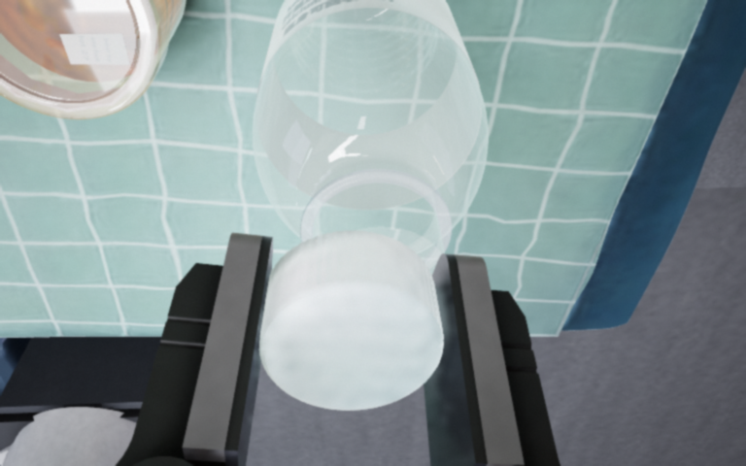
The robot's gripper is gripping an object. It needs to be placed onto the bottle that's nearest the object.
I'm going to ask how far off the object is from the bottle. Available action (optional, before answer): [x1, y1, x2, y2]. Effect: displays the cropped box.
[170, 126, 510, 466]
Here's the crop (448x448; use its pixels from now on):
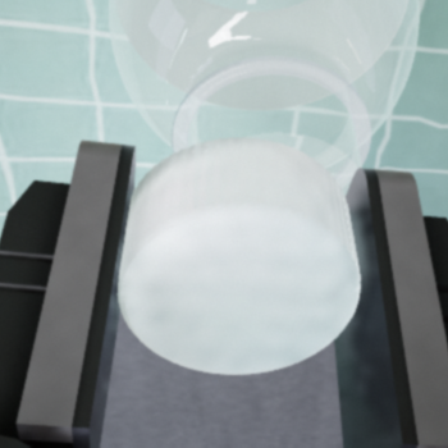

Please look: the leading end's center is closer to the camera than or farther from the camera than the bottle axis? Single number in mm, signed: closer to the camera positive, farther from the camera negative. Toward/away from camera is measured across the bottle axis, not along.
0.9

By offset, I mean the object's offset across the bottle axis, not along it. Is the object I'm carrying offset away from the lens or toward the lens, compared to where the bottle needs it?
It's offset toward the lens.
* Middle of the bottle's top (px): (275, 203)
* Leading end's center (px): (238, 226)
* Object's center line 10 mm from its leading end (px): (239, 280)
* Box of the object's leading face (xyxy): [125, 135, 348, 302]
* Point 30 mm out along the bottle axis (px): (287, 392)
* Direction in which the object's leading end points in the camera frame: [-0.05, -0.59, 0.81]
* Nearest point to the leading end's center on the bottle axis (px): (277, 229)
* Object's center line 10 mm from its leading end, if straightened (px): (238, 284)
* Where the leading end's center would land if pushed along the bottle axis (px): (237, 199)
